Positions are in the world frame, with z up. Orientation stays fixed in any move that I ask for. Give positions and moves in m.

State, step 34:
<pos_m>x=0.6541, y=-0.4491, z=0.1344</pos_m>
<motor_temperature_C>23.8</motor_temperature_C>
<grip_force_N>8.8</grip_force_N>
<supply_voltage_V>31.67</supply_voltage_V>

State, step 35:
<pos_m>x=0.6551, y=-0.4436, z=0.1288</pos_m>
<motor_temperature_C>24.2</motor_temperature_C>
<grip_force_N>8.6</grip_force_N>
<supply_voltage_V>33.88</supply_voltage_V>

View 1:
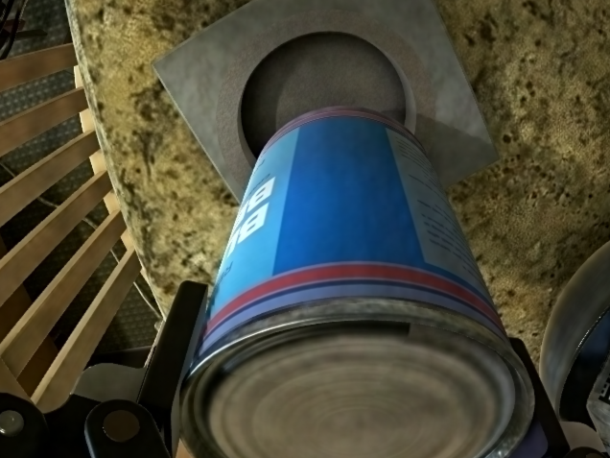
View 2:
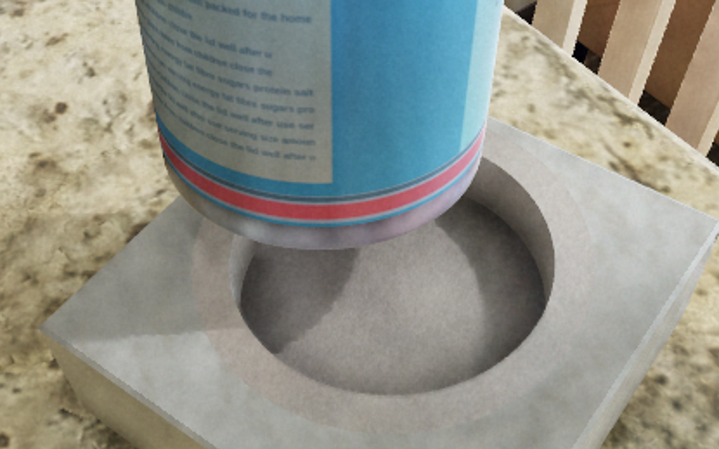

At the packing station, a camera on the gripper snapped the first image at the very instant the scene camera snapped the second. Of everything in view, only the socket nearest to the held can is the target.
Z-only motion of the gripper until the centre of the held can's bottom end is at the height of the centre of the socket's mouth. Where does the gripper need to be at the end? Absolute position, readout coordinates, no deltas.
x=0.6551, y=-0.4436, z=0.1136
